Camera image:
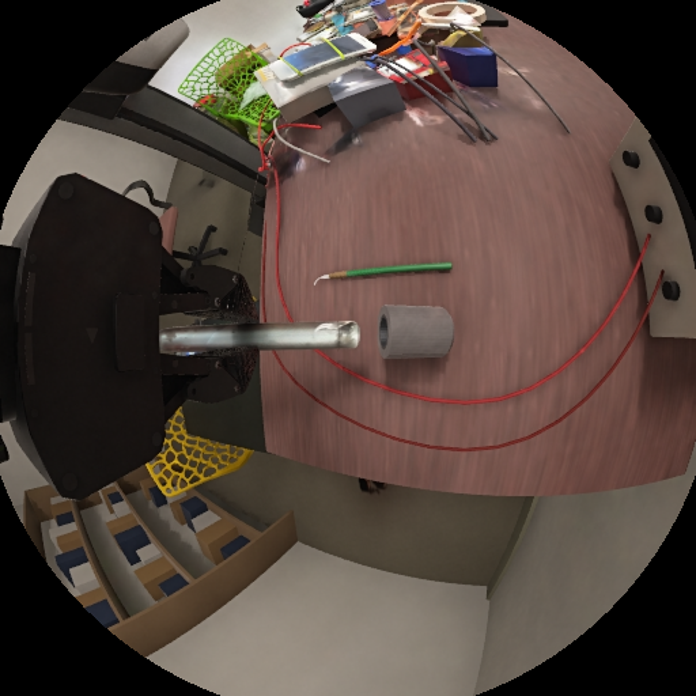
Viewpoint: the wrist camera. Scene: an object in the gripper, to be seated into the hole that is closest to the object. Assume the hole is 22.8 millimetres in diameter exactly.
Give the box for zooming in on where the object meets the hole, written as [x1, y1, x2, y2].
[260, 270, 420, 430]
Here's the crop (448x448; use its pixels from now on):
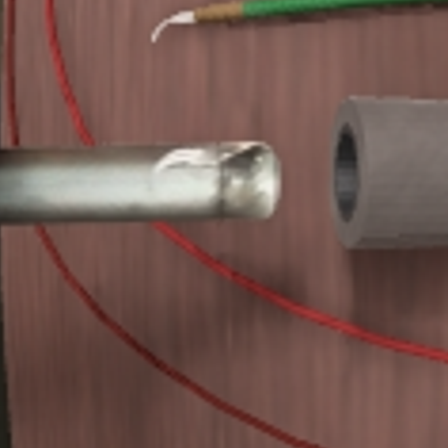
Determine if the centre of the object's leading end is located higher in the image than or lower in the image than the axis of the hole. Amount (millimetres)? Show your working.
Leading end at (275, 181), hole at (345, 173)
Gap along the axis ≈ 18.1 mm
Pushed straight in, it lands at (336, 180)
Its miss has a component of 7.5 px down in the image
Scale that way ≈ 3.55 px/mm
Offset = 7.5 / 3.55 = 2.1 mm
Answer: lower, 2.1 mm
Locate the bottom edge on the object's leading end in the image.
(275, 215)
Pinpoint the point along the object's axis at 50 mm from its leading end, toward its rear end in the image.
(99, 184)
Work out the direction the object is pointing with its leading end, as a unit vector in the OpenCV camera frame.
[0.99, -0.02, 0.14]
